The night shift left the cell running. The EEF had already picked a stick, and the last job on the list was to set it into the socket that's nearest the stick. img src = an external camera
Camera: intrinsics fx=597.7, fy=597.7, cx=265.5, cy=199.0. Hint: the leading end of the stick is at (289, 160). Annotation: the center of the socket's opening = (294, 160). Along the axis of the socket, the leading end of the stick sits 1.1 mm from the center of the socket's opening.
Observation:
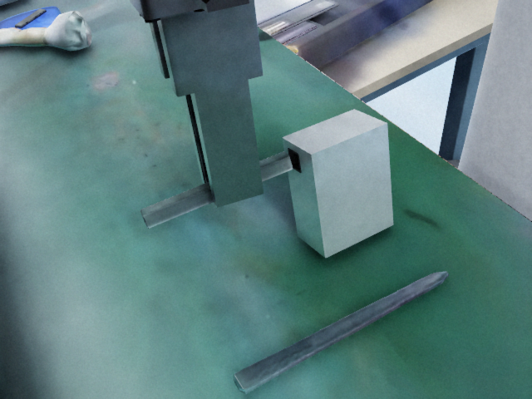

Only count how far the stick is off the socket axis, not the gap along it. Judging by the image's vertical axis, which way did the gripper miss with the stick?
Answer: Up
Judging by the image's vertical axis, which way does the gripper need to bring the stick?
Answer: Down
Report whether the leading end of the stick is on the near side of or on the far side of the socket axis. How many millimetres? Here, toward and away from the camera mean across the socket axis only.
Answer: far side, 1.7 mm
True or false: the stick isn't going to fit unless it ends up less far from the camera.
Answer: True
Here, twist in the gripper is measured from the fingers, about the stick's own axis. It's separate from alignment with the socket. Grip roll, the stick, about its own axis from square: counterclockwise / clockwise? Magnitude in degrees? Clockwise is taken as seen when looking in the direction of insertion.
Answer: Hard to tell from this view: somewhere between 14° clockwise and 15° counterclockwise. A closer look or another angle would help.
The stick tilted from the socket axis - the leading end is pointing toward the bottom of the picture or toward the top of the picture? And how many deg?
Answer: 0°
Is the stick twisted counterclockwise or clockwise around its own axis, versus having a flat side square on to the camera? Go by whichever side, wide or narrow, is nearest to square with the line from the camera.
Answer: clockwise
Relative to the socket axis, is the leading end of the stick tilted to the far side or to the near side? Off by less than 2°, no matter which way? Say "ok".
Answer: near side
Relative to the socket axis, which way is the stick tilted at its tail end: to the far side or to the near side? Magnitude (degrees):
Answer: far side, 12°
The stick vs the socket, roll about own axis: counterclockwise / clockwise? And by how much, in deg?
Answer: Hard to tell from this view: somewhere between 21° clockwise and 9° counterclockwise. A closer look or another angle would help.
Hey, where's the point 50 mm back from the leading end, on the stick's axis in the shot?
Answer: (149, 217)
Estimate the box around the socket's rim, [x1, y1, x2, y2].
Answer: [288, 149, 300, 171]
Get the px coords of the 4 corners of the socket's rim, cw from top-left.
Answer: (288, 149), (297, 155), (300, 171), (291, 165)
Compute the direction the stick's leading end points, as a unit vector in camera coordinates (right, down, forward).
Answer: [0.91, -0.38, 0.16]
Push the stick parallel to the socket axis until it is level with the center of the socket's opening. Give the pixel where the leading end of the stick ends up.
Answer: (291, 158)
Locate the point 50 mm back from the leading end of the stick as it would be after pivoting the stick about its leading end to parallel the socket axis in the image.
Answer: (151, 216)
